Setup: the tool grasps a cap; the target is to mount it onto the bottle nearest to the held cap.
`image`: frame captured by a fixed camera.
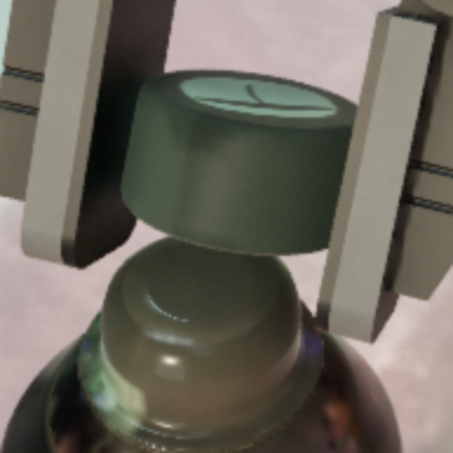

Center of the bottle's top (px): (201, 280)
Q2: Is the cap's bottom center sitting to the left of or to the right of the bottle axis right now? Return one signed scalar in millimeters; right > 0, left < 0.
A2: +4.7
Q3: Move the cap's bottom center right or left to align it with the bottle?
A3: Left
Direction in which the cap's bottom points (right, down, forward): [-0.18, 0.97, 0.17]
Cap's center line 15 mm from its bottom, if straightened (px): (236, 123)
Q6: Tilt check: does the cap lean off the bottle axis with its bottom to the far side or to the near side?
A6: Near side
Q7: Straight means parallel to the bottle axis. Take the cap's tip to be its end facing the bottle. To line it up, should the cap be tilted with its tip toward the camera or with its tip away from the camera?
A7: Tilt it 26° with its tip away from the camera.
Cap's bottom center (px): (237, 215)
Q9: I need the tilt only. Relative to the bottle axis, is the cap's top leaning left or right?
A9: Right
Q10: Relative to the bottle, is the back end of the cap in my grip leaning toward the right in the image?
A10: Yes
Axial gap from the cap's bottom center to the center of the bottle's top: 13.4 mm
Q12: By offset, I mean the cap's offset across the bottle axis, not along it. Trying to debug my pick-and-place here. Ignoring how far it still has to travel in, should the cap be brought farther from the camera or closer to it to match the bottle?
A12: Farther
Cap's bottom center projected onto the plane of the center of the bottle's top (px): (238, 290)
